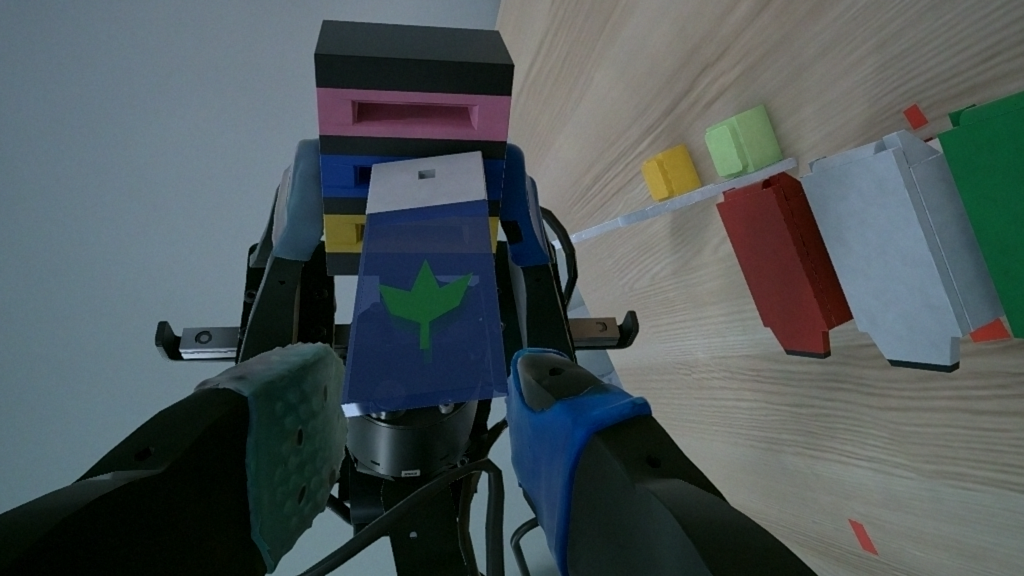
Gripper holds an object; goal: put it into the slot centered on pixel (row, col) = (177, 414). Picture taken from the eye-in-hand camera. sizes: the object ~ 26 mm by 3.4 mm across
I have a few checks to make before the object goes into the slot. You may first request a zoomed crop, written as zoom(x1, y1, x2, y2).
zoom(190, 40, 670, 520)
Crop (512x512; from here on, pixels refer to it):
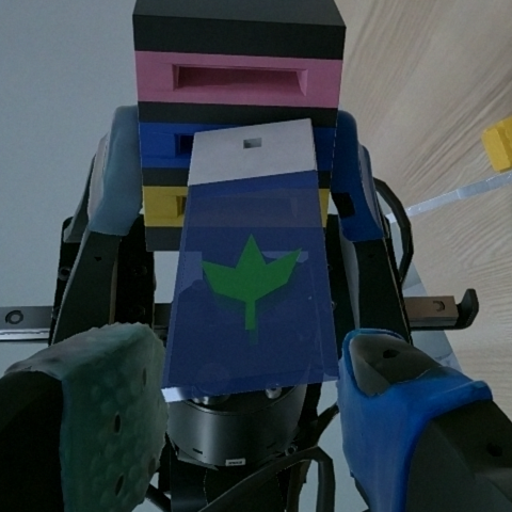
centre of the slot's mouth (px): (239, 147)
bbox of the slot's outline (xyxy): [178, 135, 299, 158]
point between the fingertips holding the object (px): (258, 330)
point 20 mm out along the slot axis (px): (242, 190)
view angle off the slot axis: 27°
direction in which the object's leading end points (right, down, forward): [-0.09, -0.62, 0.78]
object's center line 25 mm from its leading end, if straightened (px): (259, 186)
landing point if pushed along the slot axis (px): (253, 128)
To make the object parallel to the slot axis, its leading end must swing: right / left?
left
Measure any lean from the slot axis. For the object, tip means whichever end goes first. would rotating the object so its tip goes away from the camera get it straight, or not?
yes
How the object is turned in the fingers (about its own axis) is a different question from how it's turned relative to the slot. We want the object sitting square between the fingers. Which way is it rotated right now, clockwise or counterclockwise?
Right now it's rotated counterclockwise, by 6°.
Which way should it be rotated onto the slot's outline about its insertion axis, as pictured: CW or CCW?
CW
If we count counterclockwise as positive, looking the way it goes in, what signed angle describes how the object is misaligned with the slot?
11°
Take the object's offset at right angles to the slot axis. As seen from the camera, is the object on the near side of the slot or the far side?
near
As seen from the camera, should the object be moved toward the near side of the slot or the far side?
far
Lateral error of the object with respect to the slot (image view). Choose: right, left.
Right
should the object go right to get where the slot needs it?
no
